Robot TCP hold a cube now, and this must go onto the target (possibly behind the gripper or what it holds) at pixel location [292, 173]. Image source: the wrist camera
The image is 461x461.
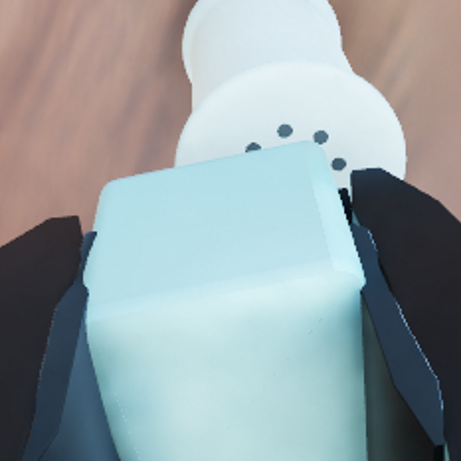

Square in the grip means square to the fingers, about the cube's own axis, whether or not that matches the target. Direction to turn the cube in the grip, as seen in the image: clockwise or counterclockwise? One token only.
clockwise
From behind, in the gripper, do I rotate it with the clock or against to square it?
with
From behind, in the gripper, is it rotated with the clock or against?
against
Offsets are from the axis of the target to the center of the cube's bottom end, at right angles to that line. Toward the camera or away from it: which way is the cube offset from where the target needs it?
Away
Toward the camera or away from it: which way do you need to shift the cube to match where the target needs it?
Toward
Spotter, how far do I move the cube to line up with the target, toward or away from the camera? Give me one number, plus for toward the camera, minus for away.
+2.4 mm
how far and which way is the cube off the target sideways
8.5 mm left
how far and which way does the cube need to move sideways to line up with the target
8.5 mm right
